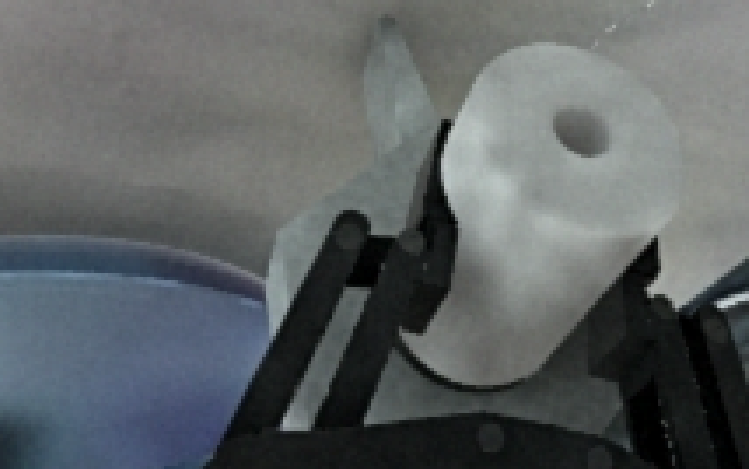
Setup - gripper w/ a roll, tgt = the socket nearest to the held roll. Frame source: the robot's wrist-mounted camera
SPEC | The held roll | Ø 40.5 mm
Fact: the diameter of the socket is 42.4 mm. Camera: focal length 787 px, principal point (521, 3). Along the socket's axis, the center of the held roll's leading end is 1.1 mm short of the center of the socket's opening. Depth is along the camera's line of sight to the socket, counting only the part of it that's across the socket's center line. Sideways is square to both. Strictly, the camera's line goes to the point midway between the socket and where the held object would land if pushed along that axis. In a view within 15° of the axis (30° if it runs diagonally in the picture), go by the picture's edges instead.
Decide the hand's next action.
It's lined up and straight, so guide it straight in.
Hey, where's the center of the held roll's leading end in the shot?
(475, 292)
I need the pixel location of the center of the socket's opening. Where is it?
(472, 292)
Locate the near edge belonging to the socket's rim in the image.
(422, 375)
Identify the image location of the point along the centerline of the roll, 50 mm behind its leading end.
(559, 166)
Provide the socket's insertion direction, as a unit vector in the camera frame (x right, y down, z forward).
[-0.31, 0.69, 0.65]
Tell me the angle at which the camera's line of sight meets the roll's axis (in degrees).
31°
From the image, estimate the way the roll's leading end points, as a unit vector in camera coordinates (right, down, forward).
[-0.34, 0.69, 0.64]
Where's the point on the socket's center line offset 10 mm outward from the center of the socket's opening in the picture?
(485, 271)
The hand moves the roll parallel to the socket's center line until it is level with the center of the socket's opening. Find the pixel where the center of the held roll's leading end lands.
(474, 295)
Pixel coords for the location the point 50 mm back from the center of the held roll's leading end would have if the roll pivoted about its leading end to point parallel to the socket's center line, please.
(552, 166)
